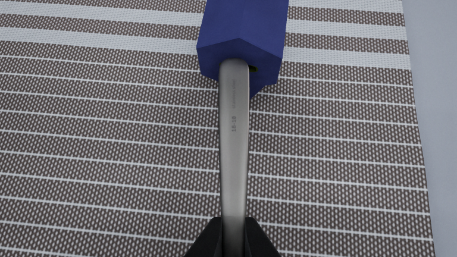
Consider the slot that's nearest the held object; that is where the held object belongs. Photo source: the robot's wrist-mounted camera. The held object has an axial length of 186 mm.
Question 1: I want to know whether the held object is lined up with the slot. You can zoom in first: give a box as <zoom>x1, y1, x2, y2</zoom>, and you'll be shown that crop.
<zoom>160, 0, 310, 150</zoom>
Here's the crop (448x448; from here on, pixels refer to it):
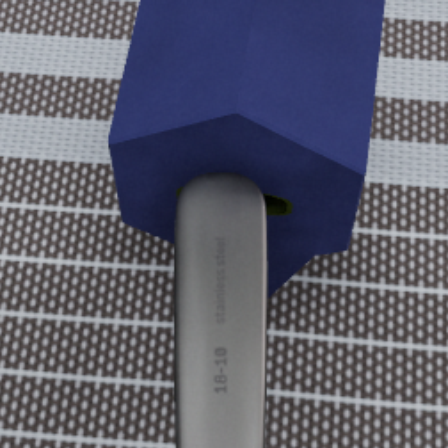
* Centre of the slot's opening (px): [234, 200]
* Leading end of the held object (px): [221, 173]
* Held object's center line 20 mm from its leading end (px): [220, 289]
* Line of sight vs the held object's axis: 52 degrees
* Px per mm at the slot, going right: 6.4
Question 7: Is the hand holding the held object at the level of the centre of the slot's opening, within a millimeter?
Yes
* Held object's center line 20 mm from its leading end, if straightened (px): [200, 291]
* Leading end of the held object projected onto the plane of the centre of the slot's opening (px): [221, 172]
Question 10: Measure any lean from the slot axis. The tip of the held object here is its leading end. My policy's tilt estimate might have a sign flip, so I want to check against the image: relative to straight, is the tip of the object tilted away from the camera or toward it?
The tip is tilted away from the camera.
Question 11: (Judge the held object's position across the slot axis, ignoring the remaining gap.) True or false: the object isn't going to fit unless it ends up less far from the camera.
False
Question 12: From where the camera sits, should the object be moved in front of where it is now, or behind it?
behind
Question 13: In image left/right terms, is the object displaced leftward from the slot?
Yes
